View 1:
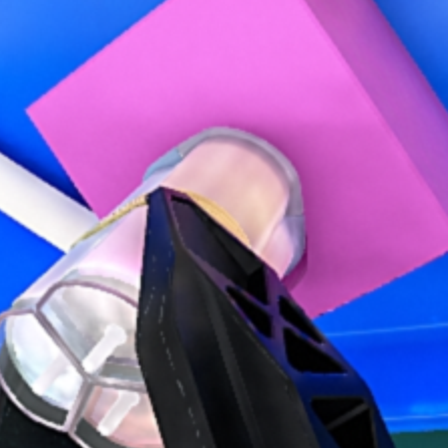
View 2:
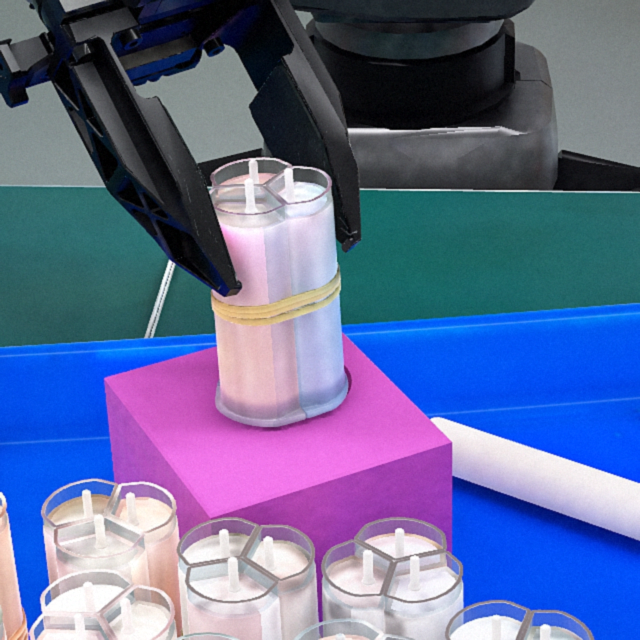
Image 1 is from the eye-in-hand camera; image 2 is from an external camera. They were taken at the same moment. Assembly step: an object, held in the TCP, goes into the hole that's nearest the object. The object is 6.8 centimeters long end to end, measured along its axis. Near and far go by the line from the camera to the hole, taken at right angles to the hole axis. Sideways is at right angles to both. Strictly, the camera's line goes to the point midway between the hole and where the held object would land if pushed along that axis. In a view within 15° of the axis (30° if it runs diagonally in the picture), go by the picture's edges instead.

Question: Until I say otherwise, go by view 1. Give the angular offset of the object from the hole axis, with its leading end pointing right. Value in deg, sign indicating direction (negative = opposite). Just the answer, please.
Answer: -1

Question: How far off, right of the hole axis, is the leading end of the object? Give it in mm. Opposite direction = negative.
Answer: -3

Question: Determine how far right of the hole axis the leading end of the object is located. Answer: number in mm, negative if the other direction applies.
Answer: -3

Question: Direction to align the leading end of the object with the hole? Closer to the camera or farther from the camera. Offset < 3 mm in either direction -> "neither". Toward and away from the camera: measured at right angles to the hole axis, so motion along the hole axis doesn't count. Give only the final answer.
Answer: Farther
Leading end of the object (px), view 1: (225, 210)
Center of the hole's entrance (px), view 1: (227, 230)
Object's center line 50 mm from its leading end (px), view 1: (128, 332)
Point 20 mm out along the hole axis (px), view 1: (193, 271)
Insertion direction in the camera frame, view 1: [0.32, -0.20, 0.93]
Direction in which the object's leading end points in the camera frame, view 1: [0.30, -0.22, 0.93]
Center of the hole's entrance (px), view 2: (282, 382)
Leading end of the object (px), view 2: (279, 390)
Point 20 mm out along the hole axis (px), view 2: (279, 321)
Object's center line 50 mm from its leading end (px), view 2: (267, 231)
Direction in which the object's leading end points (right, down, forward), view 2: [0.05, 0.86, 0.50]
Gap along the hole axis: 1 mm
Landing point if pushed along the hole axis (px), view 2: (279, 392)
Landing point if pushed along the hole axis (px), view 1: (226, 209)

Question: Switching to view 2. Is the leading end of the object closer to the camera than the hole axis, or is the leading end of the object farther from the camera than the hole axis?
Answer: Closer

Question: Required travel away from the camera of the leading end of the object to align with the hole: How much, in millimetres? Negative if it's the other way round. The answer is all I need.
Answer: 5
